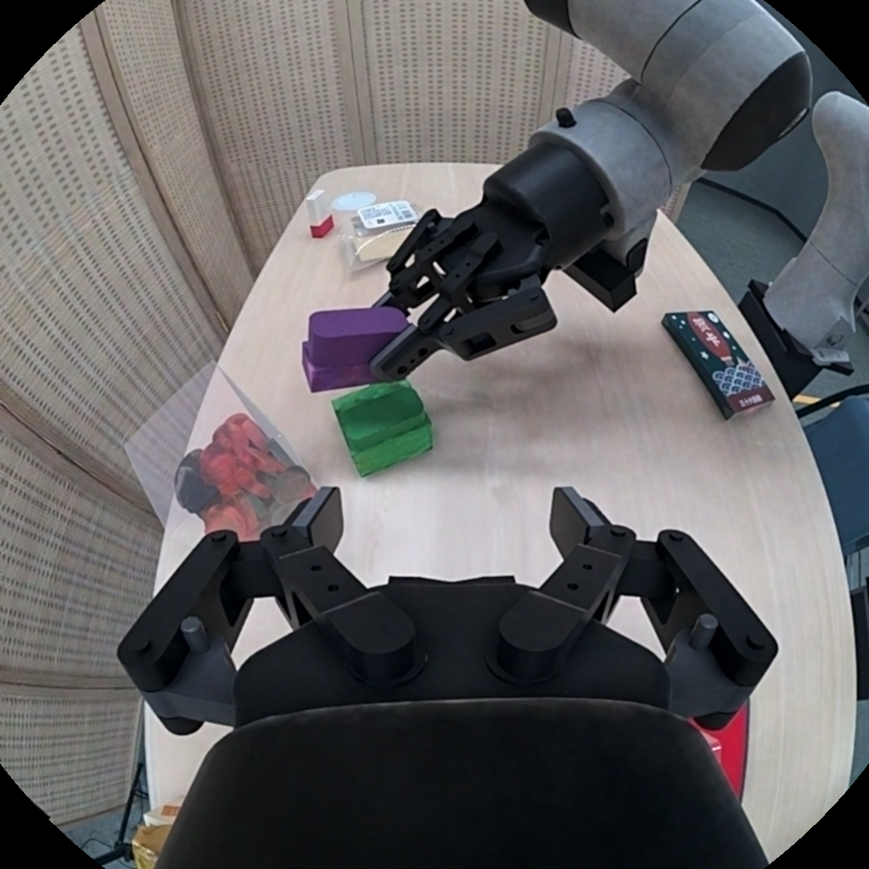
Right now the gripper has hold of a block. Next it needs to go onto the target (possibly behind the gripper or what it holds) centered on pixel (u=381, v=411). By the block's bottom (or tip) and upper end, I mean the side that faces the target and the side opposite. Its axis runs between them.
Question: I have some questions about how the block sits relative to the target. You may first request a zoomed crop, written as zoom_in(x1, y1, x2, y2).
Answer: zoom_in(270, 280, 460, 470)
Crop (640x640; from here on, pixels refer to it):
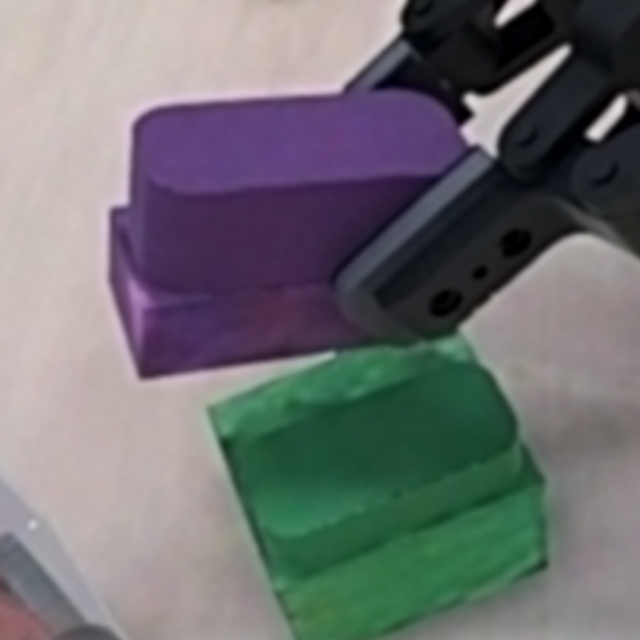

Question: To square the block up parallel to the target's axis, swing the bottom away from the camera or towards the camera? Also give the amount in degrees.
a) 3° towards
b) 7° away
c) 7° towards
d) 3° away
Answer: b

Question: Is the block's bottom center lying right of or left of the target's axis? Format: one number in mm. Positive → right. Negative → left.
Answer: -12.0

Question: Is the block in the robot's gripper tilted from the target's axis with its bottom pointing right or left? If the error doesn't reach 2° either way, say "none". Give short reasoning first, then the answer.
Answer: Bottom at (280, 306)
30 mm back along its center line: (298, 178)
If it were straight, that would be at (250, 197)
The difference has a component of 51.0 px right
At about 5.65 px/mm, that's 51.0 / 5.65 = 9.0 mm
Its upper end leans asin(9.0 / 30) = 17° that way, so its bottom points left
So: Left

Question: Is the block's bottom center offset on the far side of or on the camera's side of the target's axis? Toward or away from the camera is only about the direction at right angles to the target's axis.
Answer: Far side

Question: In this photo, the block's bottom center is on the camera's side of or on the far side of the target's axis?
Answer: Far side

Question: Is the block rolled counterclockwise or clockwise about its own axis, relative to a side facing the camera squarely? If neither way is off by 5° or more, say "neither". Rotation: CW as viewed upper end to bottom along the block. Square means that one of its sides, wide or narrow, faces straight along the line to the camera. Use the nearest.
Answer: Counterclockwise
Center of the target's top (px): (377, 444)
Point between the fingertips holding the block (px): (358, 235)
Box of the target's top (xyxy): [237, 361, 517, 535]
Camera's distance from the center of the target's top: 26.3 cm
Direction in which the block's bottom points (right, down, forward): [-0.25, 0.65, 0.72]
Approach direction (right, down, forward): [0.01, 0.51, 0.86]
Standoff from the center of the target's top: 31.9 mm
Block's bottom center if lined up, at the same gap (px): (356, 349)
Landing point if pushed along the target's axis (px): (307, 402)
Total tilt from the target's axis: 19°
